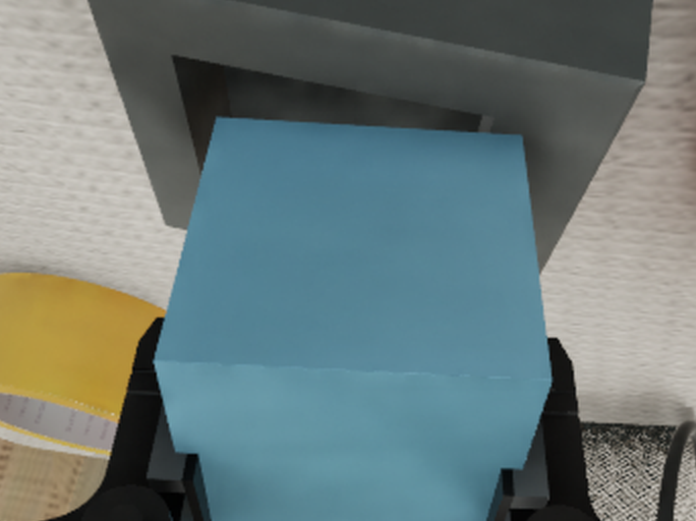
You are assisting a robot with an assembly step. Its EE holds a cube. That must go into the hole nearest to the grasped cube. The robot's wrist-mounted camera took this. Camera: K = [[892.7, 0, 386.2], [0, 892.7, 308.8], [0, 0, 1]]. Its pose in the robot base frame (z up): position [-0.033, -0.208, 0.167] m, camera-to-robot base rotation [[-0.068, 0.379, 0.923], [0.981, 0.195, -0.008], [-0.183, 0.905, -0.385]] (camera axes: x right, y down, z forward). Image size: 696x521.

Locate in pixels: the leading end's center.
[364, 235]
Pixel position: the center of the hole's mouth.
[331, 172]
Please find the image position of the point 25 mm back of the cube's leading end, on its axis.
[357, 341]
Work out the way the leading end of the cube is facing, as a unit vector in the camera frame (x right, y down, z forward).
[0.02, -0.76, 0.65]
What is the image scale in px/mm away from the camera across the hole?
2.7
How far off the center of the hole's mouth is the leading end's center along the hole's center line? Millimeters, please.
12 mm
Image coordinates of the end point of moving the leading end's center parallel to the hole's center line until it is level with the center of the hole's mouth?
[376, 179]
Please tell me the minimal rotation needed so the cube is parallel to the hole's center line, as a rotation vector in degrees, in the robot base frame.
[8, 18, 0]
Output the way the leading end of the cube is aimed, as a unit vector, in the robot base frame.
[0.31, -0.13, -0.94]
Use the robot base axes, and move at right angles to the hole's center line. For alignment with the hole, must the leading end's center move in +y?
no
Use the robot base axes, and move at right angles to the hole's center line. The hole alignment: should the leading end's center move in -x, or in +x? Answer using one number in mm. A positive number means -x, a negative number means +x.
-1
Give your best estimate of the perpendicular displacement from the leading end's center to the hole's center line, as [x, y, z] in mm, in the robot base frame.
[0.7, -8.7, 0.0]
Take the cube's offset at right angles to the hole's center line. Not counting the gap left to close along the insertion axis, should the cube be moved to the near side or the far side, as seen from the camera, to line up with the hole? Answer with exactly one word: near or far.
far
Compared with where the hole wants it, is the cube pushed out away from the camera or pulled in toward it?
Pulled in
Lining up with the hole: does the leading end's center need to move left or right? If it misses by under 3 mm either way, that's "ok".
left
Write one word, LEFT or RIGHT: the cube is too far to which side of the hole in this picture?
RIGHT
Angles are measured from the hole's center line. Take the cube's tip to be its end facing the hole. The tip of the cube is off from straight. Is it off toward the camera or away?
away
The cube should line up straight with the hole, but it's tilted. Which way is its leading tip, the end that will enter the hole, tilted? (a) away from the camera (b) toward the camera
a
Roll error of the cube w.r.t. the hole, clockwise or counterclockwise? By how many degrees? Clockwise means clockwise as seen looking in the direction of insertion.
3 deg counterclockwise
